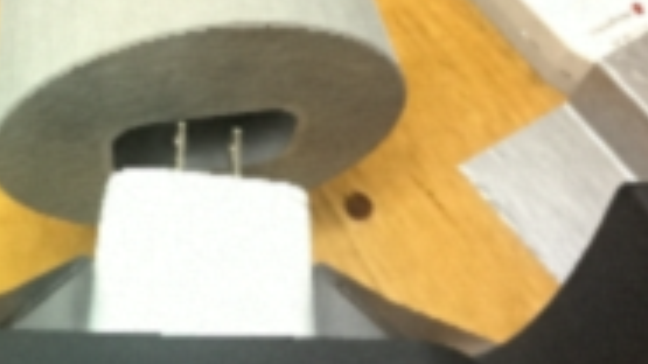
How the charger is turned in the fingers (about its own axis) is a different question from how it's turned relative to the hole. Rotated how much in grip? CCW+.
-11°
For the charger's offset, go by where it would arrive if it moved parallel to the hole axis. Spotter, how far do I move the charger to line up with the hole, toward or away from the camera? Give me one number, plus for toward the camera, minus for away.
-12.1 mm
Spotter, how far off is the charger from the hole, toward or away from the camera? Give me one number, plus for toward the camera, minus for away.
+12.1 mm
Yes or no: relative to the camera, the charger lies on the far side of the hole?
No
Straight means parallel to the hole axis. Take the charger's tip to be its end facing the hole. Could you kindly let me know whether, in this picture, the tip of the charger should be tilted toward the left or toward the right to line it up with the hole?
The tip should be tilted toward the left.
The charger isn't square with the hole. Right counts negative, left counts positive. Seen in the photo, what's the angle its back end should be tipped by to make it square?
-11°
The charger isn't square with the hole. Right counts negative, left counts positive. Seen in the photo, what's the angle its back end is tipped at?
11°
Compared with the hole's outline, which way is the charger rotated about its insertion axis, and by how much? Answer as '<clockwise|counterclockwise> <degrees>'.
clockwise 8
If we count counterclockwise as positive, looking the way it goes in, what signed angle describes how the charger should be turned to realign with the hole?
8°
